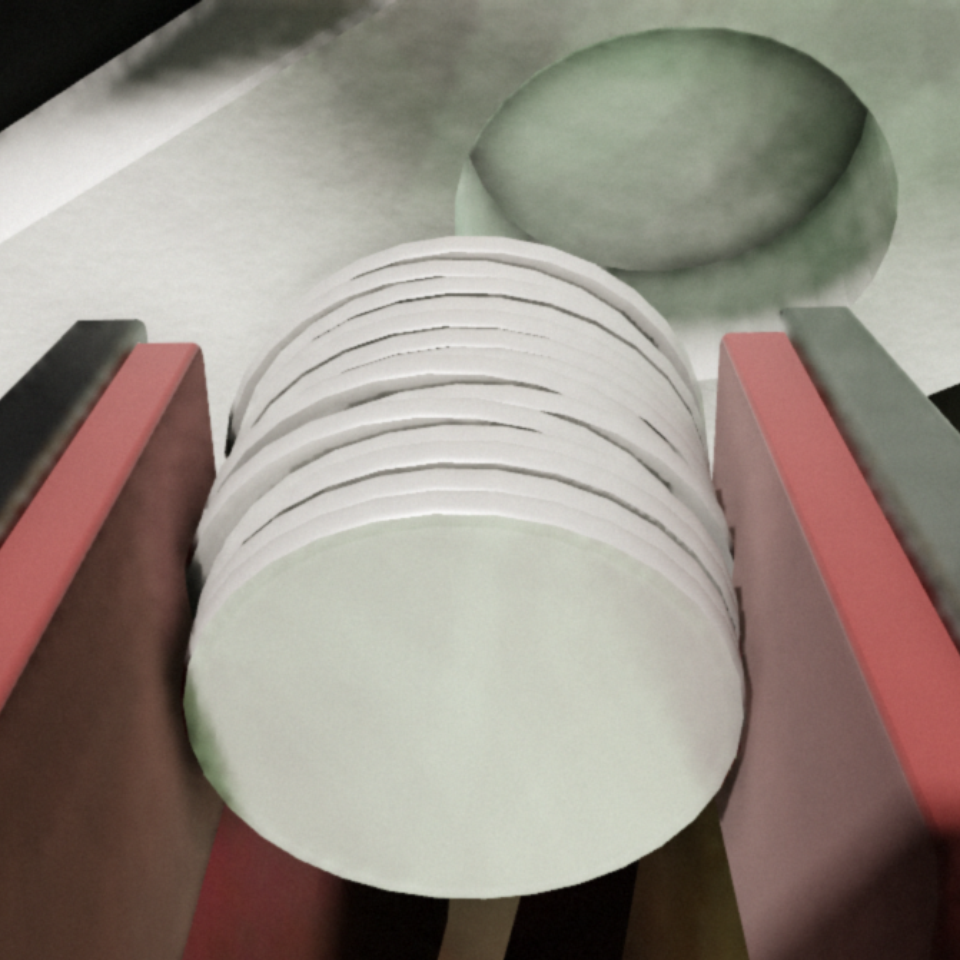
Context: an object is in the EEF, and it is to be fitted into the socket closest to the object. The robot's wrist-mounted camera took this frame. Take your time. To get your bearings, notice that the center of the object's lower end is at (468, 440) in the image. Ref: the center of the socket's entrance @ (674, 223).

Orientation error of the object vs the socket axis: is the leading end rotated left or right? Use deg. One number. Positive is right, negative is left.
-1
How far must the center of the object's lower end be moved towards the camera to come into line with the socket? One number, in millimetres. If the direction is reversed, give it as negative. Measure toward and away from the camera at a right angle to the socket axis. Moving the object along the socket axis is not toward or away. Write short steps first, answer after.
Leading end at (468, 440), socket at (674, 223)
Gap along the axis ≈ 20.4 mm
Pushed straight in, it lands at (480, 214)
Its miss has a component of 16.5 px closer to the camera
Scale that way ≈ 12.93 px/mm
Offset = 16.5 / 12.93 = 1.3 mm
Answer: -1.3
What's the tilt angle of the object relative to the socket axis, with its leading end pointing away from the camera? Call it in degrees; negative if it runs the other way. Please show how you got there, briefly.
Leading end at (468, 440)
20 mm back along its center line: (458, 707)
If it were straight, that would be at (453, 747)
The difference has a component of 36.8 px closer to the camera
At about 12.69 px/mm, that's 36.8 / 12.69 = 2.9 mm
Its back end leans asin(2.9 / 20) = 8° that way, so its leading end points farther from the camera
Answer: 8
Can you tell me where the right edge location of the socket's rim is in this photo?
(898, 215)
